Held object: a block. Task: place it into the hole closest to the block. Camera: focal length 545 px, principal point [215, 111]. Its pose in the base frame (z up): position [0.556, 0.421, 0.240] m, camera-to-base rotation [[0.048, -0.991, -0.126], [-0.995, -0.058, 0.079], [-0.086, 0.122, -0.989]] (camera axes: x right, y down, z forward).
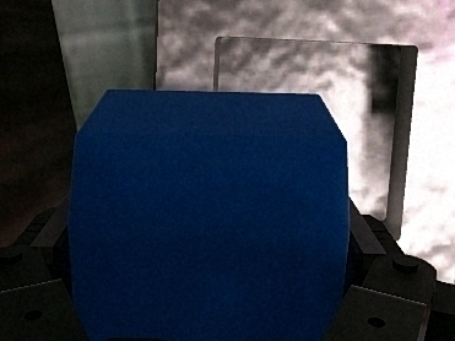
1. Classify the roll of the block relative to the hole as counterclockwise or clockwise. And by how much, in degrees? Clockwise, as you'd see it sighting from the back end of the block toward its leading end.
1° counterclockwise

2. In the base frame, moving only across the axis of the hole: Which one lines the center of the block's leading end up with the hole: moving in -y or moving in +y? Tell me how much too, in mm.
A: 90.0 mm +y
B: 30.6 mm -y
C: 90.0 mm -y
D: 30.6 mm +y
B

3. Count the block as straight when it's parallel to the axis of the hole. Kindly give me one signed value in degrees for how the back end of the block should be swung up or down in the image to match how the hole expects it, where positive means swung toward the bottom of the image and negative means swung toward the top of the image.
-12°

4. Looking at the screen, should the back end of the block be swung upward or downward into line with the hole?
upward

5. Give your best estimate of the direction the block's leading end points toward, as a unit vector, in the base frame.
[0.20, 0.09, -0.98]

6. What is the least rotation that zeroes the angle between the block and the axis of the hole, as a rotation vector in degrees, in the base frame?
[-5, 12, 0]

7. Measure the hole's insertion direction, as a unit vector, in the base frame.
[0.00, 0.00, -1.00]

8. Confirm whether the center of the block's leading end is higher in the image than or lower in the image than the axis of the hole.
lower

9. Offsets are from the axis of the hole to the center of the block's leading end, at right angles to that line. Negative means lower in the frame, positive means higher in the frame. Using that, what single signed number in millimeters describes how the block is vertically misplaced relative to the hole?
-13.0 mm

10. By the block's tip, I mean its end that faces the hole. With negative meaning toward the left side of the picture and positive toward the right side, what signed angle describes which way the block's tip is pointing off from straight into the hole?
-4°

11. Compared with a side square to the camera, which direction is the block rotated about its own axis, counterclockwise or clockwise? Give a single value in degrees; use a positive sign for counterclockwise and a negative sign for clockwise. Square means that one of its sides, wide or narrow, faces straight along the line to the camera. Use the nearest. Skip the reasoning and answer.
1
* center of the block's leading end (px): [211, 189]
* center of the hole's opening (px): [308, 139]
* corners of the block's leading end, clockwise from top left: [104, 89], [321, 93], [305, 277], [113, 273]
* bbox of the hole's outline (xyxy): [206, 35, 418, 241]
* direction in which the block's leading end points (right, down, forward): [0.01, -0.32, 0.95]

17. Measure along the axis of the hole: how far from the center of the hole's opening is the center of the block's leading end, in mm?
Hard to tell from nearly end-on: probably 13 to 32 mm. A look from the side would help.
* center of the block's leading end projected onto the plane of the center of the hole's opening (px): [215, 175]
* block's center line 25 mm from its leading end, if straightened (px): [202, 213]
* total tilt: 13°
